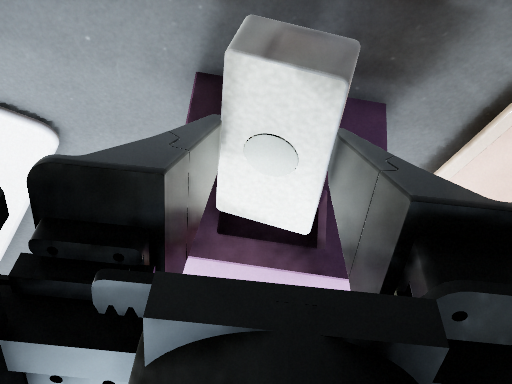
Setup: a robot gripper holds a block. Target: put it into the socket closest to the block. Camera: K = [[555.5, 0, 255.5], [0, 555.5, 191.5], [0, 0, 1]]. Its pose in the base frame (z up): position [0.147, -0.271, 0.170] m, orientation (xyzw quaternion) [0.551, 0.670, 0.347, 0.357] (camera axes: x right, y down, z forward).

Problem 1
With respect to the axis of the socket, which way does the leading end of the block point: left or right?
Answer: Right
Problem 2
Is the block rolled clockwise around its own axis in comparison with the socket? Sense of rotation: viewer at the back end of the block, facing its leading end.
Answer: Yes
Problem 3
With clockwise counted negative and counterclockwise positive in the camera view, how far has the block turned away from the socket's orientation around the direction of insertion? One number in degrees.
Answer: -12°
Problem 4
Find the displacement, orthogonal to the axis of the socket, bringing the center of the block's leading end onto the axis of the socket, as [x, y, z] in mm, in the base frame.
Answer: [0.0, 2.9, 0.3]
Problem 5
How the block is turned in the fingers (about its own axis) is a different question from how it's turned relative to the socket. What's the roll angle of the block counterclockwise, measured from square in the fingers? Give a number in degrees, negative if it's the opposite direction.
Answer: -13
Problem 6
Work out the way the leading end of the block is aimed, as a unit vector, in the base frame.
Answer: [0.98, 0.06, 0.20]
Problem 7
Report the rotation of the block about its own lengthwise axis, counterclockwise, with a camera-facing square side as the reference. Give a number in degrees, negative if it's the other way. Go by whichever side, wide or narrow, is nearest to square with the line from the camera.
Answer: -8
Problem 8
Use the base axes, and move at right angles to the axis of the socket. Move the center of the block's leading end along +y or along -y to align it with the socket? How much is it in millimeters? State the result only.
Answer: 2.9 mm +y
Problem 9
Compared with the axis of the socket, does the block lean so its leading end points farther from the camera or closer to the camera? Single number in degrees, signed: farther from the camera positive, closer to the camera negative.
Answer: -11
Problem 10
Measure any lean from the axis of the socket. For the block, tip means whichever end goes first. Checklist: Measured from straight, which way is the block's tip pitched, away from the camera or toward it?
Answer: The tip is pitched 11° toward the camera.
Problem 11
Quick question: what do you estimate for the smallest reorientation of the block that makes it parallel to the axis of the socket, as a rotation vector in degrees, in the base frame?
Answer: [0, 12, -4]
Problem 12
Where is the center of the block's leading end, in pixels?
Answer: (268, 203)
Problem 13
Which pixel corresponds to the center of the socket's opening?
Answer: (274, 211)
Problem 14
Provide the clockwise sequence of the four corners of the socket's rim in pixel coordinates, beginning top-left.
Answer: (225, 174), (327, 190), (325, 249), (216, 233)
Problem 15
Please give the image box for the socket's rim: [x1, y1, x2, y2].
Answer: [216, 174, 327, 249]
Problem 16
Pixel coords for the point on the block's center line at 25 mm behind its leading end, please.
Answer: (276, 156)
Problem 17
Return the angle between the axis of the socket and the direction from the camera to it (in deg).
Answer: 29
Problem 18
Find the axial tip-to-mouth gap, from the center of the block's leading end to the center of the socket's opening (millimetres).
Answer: 4.8
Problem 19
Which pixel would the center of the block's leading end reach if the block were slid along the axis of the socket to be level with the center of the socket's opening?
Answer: (266, 209)
